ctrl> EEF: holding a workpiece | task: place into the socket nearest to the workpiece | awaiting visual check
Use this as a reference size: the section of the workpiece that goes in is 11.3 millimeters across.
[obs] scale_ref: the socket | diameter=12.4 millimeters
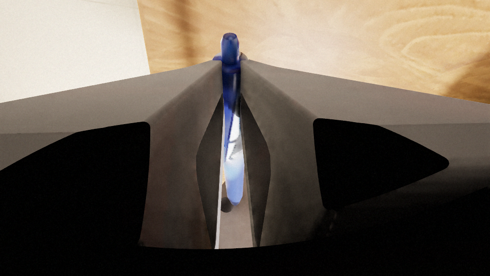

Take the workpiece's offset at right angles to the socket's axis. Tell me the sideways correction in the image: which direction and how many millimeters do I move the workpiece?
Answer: Left, 7.2 mm

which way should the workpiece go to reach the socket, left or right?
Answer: left

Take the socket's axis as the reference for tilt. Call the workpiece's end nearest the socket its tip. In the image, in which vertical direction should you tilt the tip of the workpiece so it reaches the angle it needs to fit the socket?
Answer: Down

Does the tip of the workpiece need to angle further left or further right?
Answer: Further left

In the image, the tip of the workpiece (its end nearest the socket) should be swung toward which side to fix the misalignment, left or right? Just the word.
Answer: left

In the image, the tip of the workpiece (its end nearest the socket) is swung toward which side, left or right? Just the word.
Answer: right
